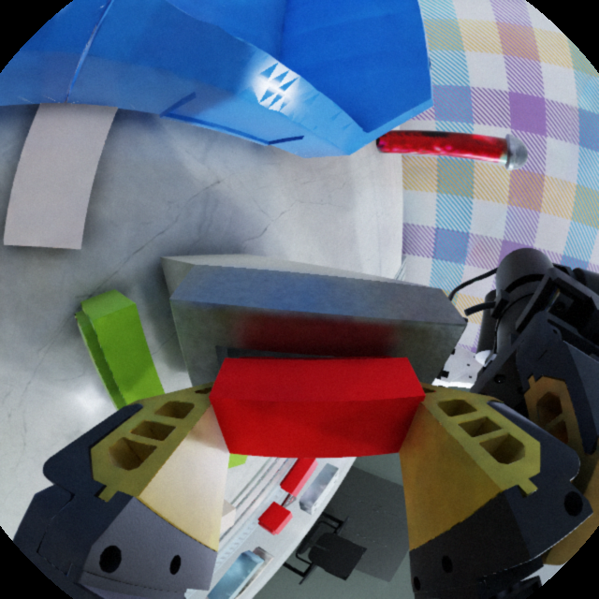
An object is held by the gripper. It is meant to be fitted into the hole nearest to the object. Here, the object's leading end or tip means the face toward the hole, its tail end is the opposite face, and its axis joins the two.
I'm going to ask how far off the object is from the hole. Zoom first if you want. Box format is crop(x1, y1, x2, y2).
crop(120, 190, 480, 550)
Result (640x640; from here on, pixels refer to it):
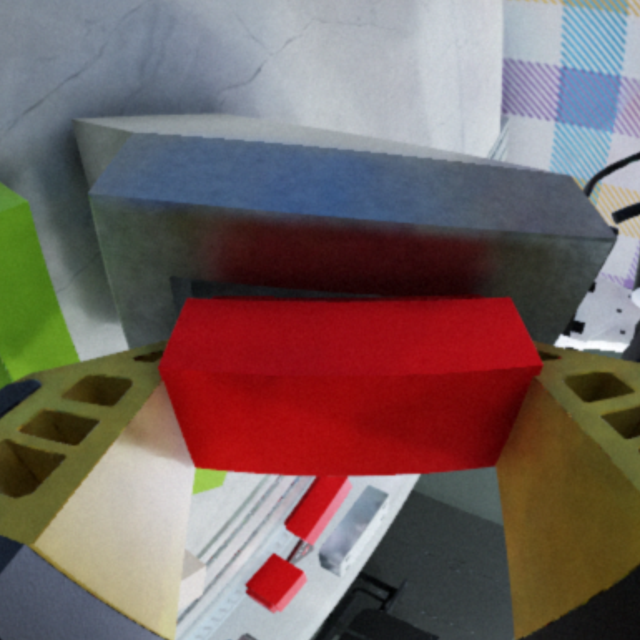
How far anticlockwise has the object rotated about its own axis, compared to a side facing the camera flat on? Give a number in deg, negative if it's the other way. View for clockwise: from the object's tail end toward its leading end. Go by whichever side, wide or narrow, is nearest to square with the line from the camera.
-2.7
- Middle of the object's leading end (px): (348, 344)
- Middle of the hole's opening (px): (316, 340)
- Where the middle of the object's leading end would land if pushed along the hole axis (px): (347, 330)
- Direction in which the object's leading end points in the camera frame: [0.03, -0.42, 0.91]
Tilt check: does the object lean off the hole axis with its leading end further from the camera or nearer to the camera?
Further
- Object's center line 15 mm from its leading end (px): (349, 396)
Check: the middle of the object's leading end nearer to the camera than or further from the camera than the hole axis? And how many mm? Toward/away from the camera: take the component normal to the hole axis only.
3.3 mm nearer
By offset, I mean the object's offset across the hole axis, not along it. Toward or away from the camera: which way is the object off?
Toward the camera
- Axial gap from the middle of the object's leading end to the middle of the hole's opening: 4.0 mm
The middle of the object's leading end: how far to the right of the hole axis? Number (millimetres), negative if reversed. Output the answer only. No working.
6.9
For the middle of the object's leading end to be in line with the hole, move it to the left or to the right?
Left
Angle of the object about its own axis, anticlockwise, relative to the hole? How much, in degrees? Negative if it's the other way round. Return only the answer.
6.7
